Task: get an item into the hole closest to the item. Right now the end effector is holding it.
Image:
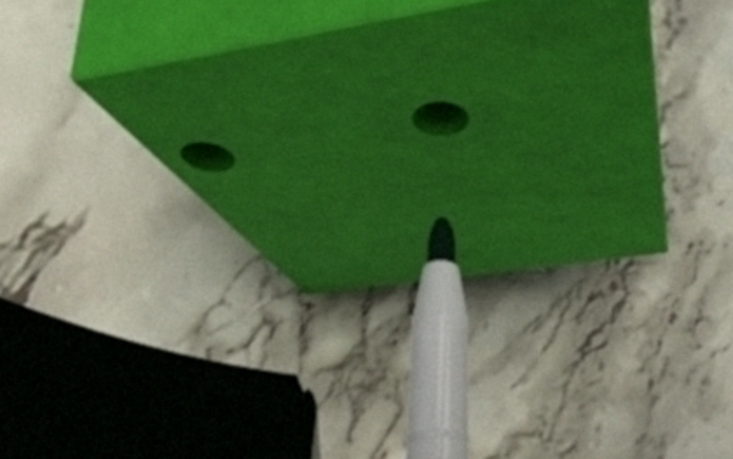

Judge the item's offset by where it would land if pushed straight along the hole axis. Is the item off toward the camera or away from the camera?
toward the camera
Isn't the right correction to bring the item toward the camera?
No
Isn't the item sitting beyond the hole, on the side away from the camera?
No
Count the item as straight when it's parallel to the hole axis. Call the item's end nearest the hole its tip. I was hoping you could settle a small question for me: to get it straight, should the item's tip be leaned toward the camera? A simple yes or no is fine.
No
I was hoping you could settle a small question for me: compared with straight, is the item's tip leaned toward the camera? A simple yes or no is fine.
Yes
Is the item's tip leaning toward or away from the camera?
It's leaning toward the camera.
